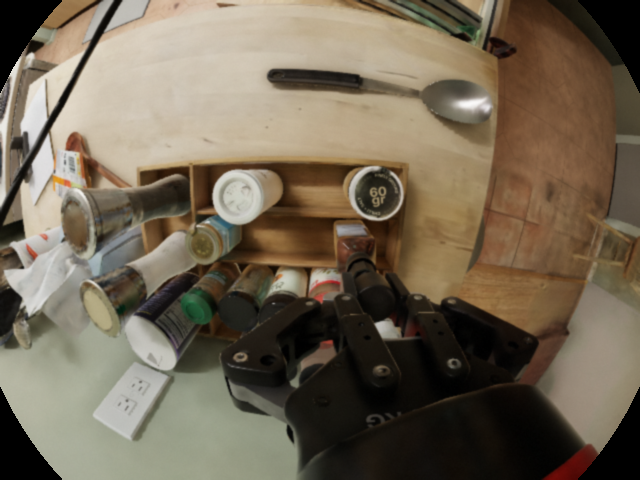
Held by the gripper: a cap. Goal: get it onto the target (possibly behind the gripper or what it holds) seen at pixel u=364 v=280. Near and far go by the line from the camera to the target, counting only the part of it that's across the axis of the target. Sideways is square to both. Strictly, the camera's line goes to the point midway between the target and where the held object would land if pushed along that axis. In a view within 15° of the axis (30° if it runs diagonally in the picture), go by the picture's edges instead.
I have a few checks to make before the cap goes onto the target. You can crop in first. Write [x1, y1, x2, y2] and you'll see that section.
[320, 220, 420, 320]
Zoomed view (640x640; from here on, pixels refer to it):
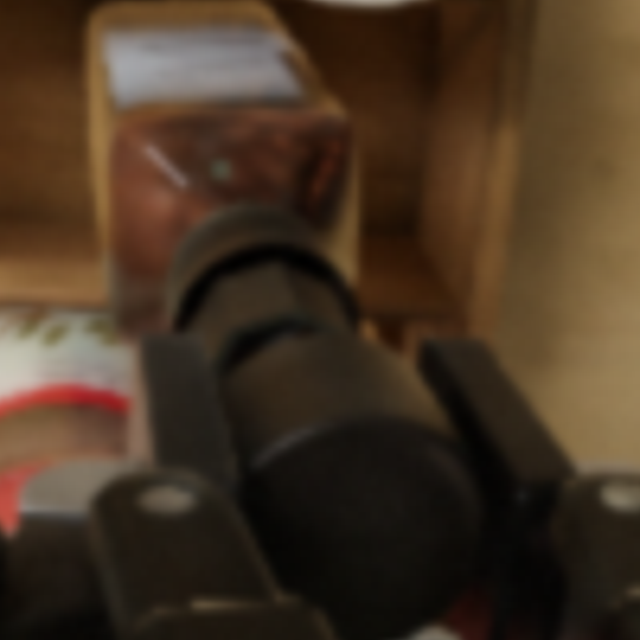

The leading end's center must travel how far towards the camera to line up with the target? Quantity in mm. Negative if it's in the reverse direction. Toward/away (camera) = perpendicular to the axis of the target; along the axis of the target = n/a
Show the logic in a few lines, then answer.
Leading end at (317,446), target at (283,388)
Gap along the axis ≈ 30.0 mm
Pushed straight on, it lands at (276,330)
Its miss has a component of 57.4 px towards the camera
Scale that way ≈ 7.26 px/mm
Offset = 57.4 / 7.26 = 7.9 mm
=> -7.9

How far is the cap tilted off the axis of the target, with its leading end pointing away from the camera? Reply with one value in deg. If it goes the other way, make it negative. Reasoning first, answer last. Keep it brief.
Leading end at (317,446)
20 mm back along its center line: (353,545)
If it were straight, that would be at (352,546)
The difference has a component of 1.3 px towards the camera
At about 8.82 px/mm, that's 1.3 / 8.82 = 0.1 mm
Its back end leans asin(0.1 / 20) = 0° that way
=> 0
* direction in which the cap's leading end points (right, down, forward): [0.02, -0.27, 0.96]
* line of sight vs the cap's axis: 30 degrees
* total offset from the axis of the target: 8.1 mm
